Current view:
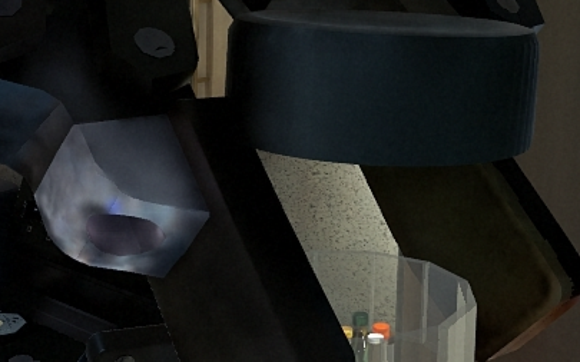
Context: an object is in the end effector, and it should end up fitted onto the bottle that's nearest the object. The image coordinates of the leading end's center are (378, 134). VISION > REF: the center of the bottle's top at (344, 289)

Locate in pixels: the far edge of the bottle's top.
(347, 248)
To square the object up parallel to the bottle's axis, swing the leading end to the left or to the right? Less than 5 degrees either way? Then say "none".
none
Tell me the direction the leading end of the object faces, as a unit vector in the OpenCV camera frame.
[-0.05, 1.00, 0.07]
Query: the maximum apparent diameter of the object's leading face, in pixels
309
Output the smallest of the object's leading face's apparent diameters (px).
59
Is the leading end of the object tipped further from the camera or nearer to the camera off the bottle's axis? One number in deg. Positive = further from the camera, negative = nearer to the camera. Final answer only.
-0.2
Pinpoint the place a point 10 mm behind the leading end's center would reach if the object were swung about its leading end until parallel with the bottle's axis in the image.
(381, 59)
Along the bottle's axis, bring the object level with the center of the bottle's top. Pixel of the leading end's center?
(372, 289)
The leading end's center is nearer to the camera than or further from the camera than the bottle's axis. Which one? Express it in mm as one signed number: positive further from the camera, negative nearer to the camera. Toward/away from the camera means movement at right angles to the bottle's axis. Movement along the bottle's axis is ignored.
+0.4
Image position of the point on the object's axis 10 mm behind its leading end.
(381, 59)
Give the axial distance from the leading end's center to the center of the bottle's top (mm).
21.4
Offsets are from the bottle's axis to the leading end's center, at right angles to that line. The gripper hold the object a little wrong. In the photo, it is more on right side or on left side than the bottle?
Right side
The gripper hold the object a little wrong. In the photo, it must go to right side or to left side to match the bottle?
Left side
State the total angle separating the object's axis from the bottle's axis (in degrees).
0.6
